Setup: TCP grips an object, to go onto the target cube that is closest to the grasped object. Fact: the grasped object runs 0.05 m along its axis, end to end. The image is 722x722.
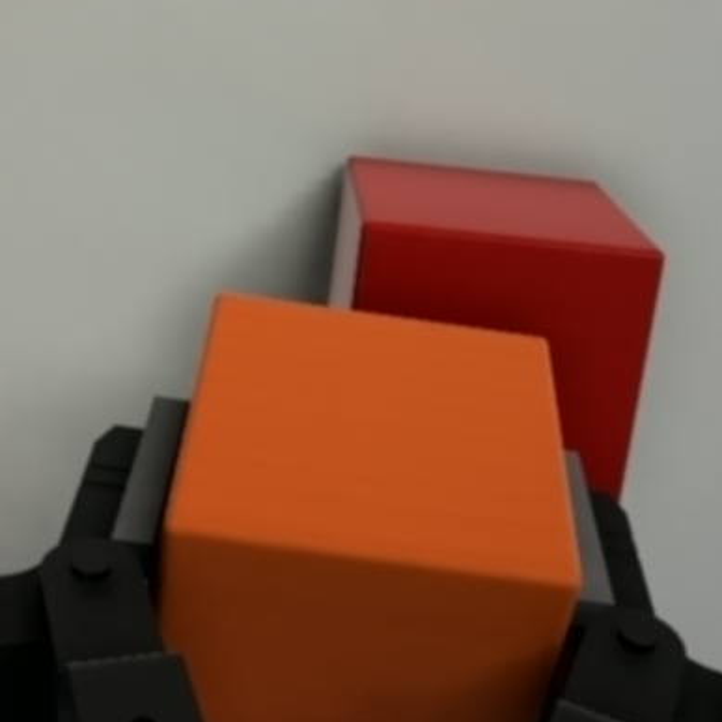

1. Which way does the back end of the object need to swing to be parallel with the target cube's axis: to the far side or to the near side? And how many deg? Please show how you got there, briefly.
Leading end at (358, 440)
50 mm back along its center line: (344, 697)
If it were straight, that would be at (381, 611)
The difference has a component of 83.2 px to the far side
At about 7.12 px/mm, that's 83.2 / 7.12 = 11.7 mm
Its back end leans asin(11.7 / 50) = 14° that way, so its leading end points to the near side
Answer: 14 degrees to the near side
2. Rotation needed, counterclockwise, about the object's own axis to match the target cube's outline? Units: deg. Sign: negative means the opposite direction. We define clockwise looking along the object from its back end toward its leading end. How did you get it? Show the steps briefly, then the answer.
Across its leading end, its midline runs from (201, 418) to (514, 461)
Matched to the target cube, that would run from (201, 420) to (515, 459)
So it's rolled about 1° clockwise
Answer: 1
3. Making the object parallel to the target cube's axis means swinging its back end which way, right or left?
Right
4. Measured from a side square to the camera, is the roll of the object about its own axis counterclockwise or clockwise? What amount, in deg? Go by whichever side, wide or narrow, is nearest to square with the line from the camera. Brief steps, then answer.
Across its leading end, its midline runs from (201, 418) to (514, 461)
Square to the camera, that would run from (200, 431) to (516, 449)
So it's rolled about 6° clockwise
Answer: 6 degrees clockwise
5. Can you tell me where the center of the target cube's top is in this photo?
(494, 382)
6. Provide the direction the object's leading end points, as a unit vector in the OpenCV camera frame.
[0.05, -0.50, 0.87]
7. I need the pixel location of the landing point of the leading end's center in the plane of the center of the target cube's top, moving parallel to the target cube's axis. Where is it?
(354, 414)
